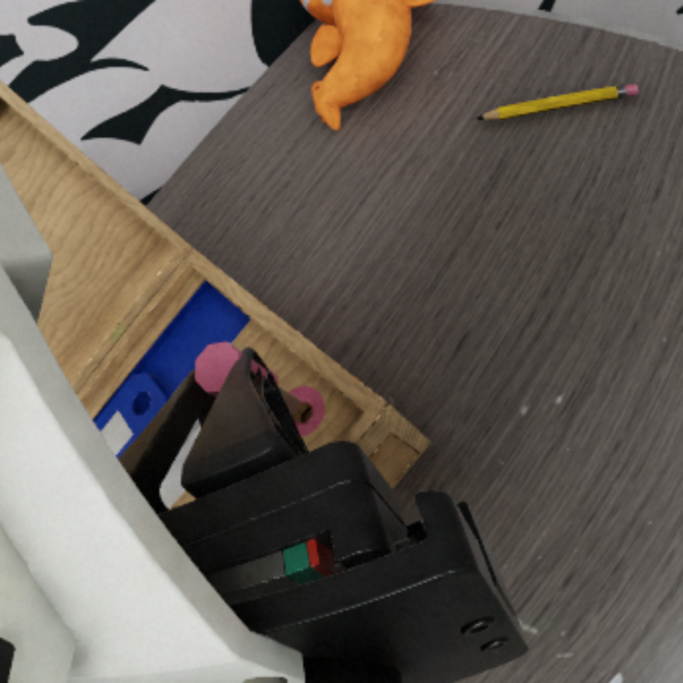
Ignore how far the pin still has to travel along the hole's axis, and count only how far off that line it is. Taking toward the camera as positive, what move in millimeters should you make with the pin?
-2.8 mm

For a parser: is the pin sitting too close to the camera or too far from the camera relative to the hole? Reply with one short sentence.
It is too close to the camera.

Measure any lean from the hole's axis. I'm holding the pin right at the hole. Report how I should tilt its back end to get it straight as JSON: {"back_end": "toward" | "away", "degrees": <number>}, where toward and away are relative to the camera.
{"back_end": "away", "degrees": 6}

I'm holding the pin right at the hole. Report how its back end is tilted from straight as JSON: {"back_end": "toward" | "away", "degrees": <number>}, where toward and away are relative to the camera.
{"back_end": "toward", "degrees": 6}
